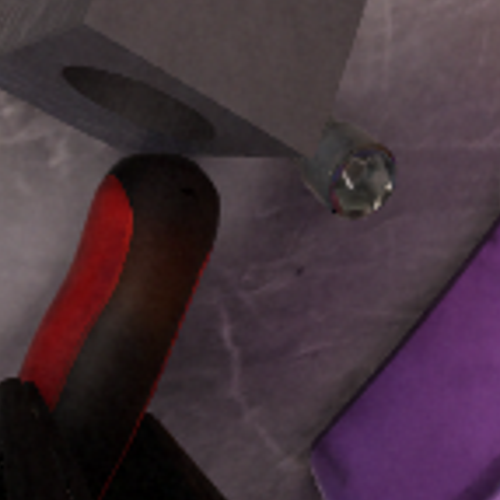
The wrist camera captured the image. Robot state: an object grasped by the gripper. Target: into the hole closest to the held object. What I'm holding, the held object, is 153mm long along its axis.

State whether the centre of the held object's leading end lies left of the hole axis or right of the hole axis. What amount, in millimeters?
Right, 9 mm

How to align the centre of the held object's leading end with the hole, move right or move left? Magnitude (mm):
Left, 9 mm

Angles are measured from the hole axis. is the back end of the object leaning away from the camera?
no

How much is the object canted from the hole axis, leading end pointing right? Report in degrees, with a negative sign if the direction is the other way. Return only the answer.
0

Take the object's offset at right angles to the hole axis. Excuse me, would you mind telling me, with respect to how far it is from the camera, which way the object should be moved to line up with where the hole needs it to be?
Nearer the camera

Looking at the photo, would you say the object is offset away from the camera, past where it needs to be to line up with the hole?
Yes

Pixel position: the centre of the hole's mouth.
(138, 105)

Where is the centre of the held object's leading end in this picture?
(177, 161)

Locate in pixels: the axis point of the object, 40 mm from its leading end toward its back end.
(78, 400)

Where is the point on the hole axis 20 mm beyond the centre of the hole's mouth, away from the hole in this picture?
(84, 229)

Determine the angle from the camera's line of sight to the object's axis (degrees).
76°

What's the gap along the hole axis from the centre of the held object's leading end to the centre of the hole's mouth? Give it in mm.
4 mm

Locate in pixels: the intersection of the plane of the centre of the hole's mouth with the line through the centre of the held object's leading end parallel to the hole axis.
(187, 137)
